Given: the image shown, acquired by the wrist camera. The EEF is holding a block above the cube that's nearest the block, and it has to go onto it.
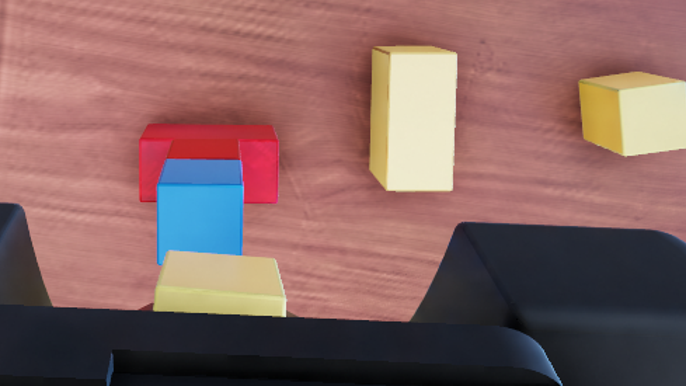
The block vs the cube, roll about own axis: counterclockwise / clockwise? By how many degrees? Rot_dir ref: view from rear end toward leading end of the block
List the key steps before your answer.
Across its leading end, its midline runs from (161, 302) to (272, 310)
Matched to the cube, that would run from (161, 305) to (272, 307)
So it's rolled about 3° clockwise
Answer: clockwise, 3°
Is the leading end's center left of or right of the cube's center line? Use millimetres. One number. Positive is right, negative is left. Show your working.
Leading end at (216, 306), cube at (199, 225)
Gap along the axis ≈ 35.9 mm
Pushed straight on, it lands at (217, 249)
Its miss has a component of 18.9 px right
Scale that way ≈ 2.99 px/mm
Offset = 18.9 / 2.99 = 6.3 mm
Answer: 6.3
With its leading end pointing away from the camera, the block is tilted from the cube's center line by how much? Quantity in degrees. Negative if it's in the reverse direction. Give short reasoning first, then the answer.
If it were straight, the block would be seen about 29° from end-on
It's seen about 21° from end-on
Its rear end leans 29 - 21 = 8° toward the camera, so its leading end points away from the camera
Answer: 8
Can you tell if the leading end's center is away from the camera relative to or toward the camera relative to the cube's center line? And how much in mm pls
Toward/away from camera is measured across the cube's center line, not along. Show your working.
Leading end at (216, 306), cube at (199, 225)
Gap along the axis ≈ 35.9 mm
Pushed straight on, it lands at (217, 249)
Its miss has a component of 22.2 px away from the camera
Scale that way ≈ 2.88 px/mm
Offset = 22.2 / 2.88 = 7.7 mm
Answer: away, 7.7 mm
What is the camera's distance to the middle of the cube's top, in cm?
20.5 cm
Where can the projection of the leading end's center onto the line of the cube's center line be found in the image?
(195, 278)
